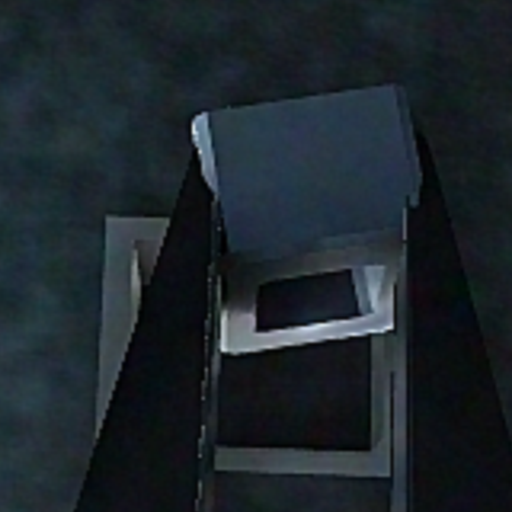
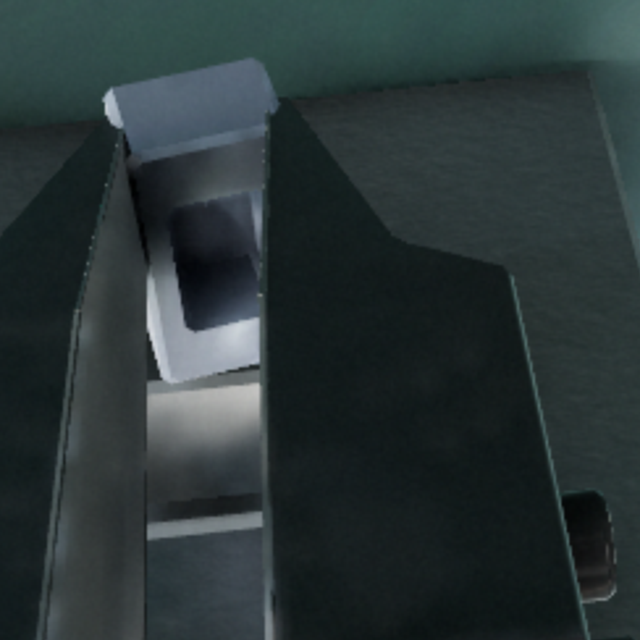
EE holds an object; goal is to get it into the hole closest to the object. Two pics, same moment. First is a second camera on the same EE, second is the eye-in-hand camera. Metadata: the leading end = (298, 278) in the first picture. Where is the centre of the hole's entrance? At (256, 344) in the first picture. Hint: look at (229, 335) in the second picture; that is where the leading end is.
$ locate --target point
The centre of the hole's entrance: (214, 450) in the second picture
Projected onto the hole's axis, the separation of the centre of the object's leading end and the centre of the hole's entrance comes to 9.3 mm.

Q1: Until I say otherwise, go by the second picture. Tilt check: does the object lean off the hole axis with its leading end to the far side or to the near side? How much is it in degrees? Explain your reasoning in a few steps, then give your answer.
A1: Leading end at (229, 335)
10 mm back along its center line: (212, 224)
If it were straight, that would be at (211, 226)
The difference has a component of 1.9 px to the far side
At about 9.99 px/mm, that's 1.9 / 9.99 = 0.2 mm
Its tail end leans asin(0.2 / 10) = 1° that way, so its leading end points to the near side
Answer: Near side, 1°
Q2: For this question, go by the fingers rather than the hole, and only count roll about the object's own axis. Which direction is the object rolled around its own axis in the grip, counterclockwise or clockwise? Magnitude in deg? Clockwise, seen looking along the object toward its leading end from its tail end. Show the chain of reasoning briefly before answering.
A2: Across its leading end, its midline runs from (154, 353) to (302, 318)
Square in the fingers, that would run from (153, 343) to (304, 328)
So it's rolled about 11° counterclockwise
Answer: Counterclockwise, 11°
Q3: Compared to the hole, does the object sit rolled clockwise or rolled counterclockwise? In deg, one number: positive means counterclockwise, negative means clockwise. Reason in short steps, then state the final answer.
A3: Across its leading end, its midline runs from (154, 353) to (302, 318)
Matched to the hole, that would run from (153, 343) to (304, 327)
So it's rolled about 11° counterclockwise
Answer: 11
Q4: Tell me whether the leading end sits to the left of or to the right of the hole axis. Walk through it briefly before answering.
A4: Leading end at (229, 335), hole at (214, 450)
Gap along the axis ≈ 9.3 mm
Pushed straight in, it lands at (243, 428)
Its miss has a component of 32.2 px right
Scale that way ≈ 14.16 px/mm
Offset = 32.2 / 14.16 = 2.3 mm
Answer: Right
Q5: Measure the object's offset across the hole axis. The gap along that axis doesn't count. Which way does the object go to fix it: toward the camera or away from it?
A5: Toward the camera, 1.6 mm.
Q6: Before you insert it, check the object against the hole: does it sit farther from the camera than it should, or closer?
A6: Farther
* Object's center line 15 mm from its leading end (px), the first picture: (309, 200)
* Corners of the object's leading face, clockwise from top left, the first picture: (195, 227), (377, 199), (402, 330), (216, 358)
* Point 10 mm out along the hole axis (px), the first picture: (259, 305)
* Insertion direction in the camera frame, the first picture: [0.01, 0.34, 0.94]
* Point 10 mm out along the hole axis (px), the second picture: (197, 349)
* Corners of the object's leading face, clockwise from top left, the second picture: (144, 317), (289, 283), (316, 354), (165, 390)
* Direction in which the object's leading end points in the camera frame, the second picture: [0.06, 0.77, 0.63]
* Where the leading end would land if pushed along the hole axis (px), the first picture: (292, 315)
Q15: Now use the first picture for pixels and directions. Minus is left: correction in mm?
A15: -2.2 mm
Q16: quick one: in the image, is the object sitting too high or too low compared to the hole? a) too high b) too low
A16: a
